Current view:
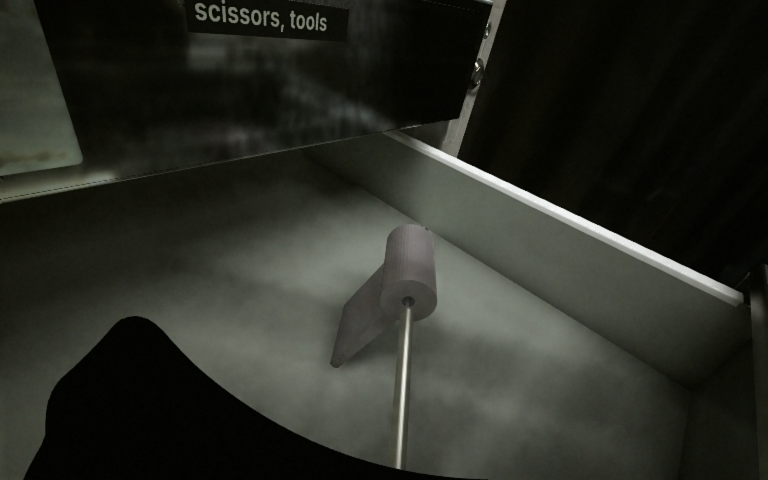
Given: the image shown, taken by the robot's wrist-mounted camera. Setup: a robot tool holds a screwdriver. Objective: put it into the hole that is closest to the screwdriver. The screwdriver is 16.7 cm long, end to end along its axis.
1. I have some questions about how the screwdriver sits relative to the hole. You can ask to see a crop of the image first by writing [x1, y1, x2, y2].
[350, 260, 470, 380]
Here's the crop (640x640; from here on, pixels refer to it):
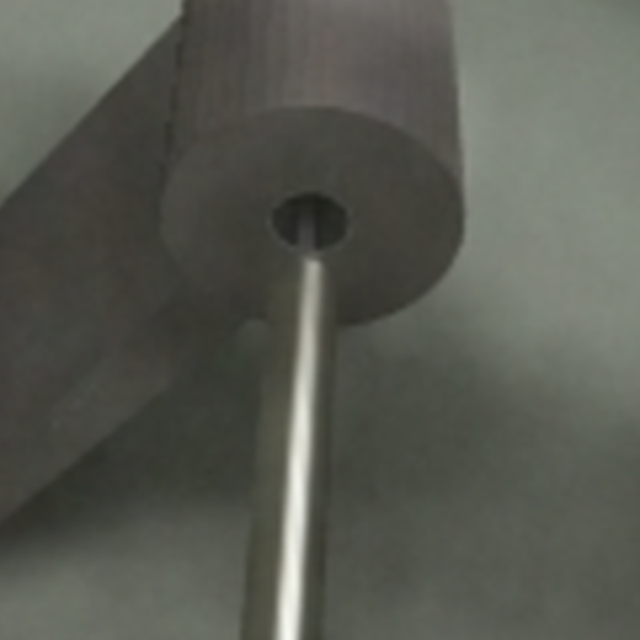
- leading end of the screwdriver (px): (305, 272)
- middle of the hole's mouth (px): (311, 222)
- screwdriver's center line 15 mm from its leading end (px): (295, 446)
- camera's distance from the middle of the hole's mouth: 14.1 cm
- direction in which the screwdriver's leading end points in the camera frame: [0.10, -0.57, 0.82]
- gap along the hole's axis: 0.7 cm
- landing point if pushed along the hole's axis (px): (307, 201)

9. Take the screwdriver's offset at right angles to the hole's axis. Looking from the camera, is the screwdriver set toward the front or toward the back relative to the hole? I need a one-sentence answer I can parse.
It is set toward the front.
